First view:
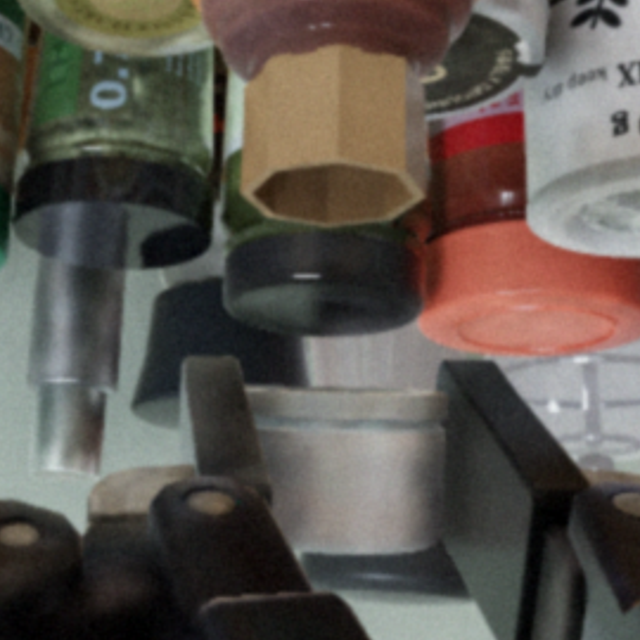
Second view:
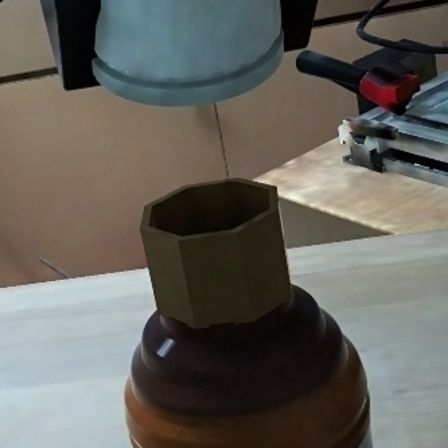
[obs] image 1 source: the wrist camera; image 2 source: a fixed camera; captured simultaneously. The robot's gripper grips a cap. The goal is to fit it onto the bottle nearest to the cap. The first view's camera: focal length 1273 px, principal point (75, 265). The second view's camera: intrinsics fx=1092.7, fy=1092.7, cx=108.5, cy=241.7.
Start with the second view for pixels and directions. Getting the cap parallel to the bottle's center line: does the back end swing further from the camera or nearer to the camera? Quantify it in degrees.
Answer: 14° further
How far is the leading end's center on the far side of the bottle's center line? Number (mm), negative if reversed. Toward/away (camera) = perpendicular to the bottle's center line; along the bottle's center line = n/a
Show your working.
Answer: The second view: leading end at (186, 56), bottle at (209, 207)
The first view: leading end at (330, 389), bottle at (332, 195)
Let g be the gap along the axis, d the offset away from the second view's camera, and s the offset to the right in the second view
s ≈ 0.8 mm
In the second view it looks 23.9 mm out along the axis: 0.92 g + 0.39 d = 23.9
In the first view it looks 25.3 mm out along the axis: 0.92 g - 0.36 d + 0.13 s = 25.3
Solving: g = 26.7 mm, d = -1.7 mm
=> -1.7
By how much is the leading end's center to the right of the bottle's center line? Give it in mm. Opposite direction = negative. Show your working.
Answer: Leading end at (186, 56), bottle at (209, 207)
Gap along the axis ≈ 26.6 mm
Pushed straight on, it lands at (214, 210)
Its miss has a component of 4.6 px to the right
Scale that way ≈ 6.03 px/mm
Offset = 4.6 / 6.03 = 0.8 mm
=> 0.8
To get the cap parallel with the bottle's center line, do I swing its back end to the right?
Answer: No
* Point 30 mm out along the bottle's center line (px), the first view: (329, 411)
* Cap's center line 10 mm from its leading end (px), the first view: (330, 466)
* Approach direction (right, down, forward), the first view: [0.08, -0.94, 0.32]
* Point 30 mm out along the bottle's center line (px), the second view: (177, 34)
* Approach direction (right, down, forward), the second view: [0.20, 0.89, 0.40]
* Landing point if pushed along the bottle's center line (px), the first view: (333, 200)
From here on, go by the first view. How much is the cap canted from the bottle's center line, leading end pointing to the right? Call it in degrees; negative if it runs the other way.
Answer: 0
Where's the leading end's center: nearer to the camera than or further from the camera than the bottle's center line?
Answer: Further
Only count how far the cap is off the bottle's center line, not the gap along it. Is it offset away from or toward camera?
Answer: Away
